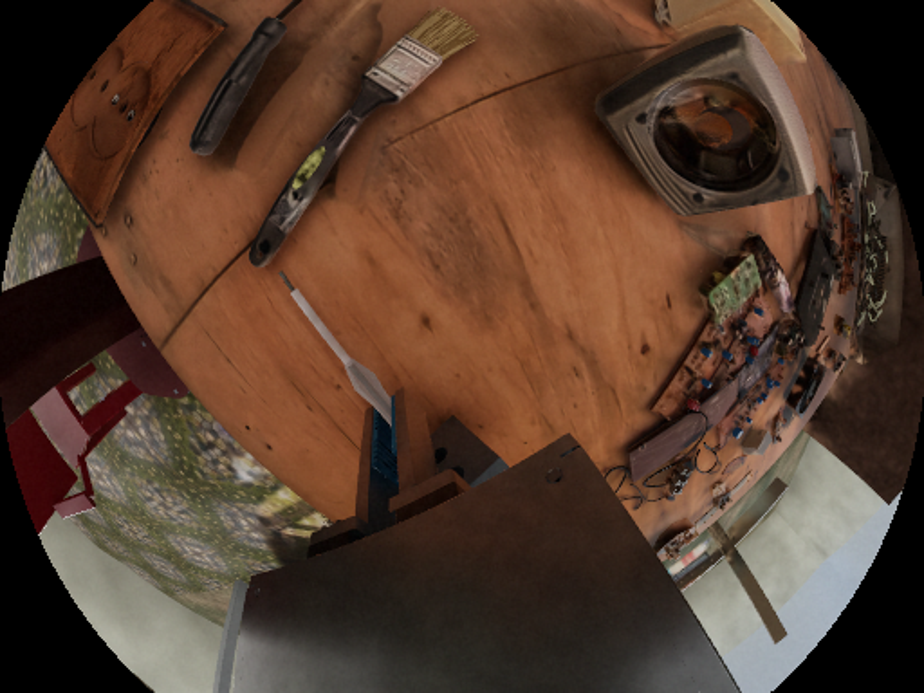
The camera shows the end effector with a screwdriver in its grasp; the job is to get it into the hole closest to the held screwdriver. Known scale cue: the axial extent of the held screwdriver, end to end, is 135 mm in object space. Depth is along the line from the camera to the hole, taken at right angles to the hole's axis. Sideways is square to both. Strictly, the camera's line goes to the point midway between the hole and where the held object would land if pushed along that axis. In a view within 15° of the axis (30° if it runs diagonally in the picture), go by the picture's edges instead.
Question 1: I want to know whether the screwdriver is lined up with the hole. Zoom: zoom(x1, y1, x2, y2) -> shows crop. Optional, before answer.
zoom(350, 370, 540, 560)
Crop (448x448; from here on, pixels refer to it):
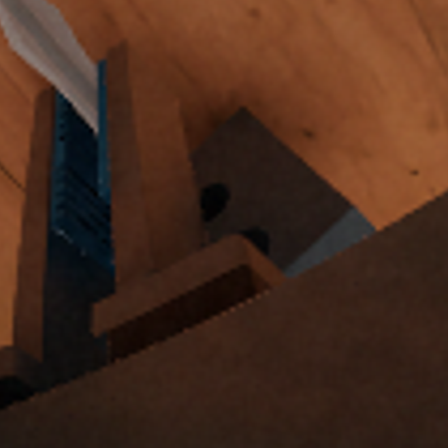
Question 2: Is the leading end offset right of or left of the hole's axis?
Left
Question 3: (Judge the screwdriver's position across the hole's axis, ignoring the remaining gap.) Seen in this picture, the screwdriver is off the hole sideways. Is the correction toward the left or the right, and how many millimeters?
Toward the right, 3.4 mm
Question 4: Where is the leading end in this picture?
x=188, y=201
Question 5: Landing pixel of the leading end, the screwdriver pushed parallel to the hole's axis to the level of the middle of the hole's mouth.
x=194, y=206
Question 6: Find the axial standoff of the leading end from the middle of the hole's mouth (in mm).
2.7
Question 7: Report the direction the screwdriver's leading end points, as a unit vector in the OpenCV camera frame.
[0.51, 0.77, 0.39]
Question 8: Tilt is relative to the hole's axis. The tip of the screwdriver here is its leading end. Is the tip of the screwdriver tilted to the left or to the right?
The tip is tilted to the left.
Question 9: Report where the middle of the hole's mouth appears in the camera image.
x=208, y=202
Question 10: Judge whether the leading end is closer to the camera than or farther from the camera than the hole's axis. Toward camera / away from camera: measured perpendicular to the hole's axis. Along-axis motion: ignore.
Farther
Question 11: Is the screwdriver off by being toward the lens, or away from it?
Away from the lens, 3.0 mm.
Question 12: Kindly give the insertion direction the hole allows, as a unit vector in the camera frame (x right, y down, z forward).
[0.53, 0.74, 0.42]
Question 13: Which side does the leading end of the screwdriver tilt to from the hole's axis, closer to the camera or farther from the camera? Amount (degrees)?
1° closer
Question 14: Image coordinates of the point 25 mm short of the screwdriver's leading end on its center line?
x=131, y=139
